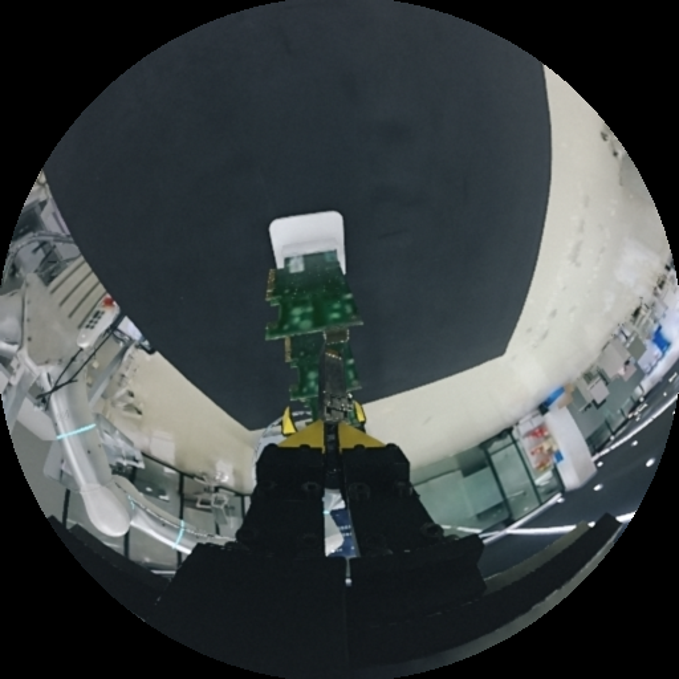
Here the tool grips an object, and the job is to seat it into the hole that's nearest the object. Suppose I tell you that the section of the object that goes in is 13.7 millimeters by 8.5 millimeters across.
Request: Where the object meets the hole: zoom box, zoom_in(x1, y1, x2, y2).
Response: zoom_in(250, 290, 390, 430)
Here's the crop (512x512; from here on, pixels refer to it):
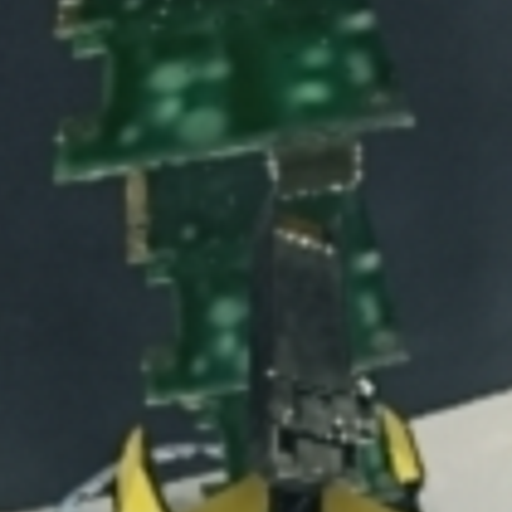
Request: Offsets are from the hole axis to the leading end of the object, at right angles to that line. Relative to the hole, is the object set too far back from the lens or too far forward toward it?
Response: Too far back from the lens, 5.1 mm.
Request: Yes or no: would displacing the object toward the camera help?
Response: Yes
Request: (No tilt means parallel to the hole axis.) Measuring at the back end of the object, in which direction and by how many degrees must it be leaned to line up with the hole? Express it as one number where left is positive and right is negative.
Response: -7°
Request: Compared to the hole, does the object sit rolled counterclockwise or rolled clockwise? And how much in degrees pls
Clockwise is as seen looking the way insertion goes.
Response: clockwise, 30°
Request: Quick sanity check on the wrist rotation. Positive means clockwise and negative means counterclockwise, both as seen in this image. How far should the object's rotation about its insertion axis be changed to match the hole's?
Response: -30°
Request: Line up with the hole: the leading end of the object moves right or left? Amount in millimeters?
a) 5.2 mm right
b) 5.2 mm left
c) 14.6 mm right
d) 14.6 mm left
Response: a
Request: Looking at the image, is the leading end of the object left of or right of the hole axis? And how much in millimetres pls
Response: left, 5.2 mm
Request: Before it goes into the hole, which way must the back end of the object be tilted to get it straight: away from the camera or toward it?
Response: The back end must be tilted 6° away from the camera.
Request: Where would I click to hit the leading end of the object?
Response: x=296, y=215
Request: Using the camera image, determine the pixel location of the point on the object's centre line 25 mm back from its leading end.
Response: x=299, y=324
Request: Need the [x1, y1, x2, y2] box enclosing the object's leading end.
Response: [251, 186, 342, 242]
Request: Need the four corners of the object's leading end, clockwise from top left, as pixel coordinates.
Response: x=270, y=186, x=342, y=210, x=321, y=242, x=251, y=220
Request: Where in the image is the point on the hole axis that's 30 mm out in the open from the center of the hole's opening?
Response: x=348, y=305
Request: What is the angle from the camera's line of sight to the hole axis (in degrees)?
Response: 45°
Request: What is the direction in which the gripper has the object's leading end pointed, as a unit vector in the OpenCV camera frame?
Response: [-0.04, -0.64, 0.77]
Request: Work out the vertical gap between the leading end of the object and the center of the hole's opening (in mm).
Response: 4.8 mm
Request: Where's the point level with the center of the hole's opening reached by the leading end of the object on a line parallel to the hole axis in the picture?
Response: x=292, y=196
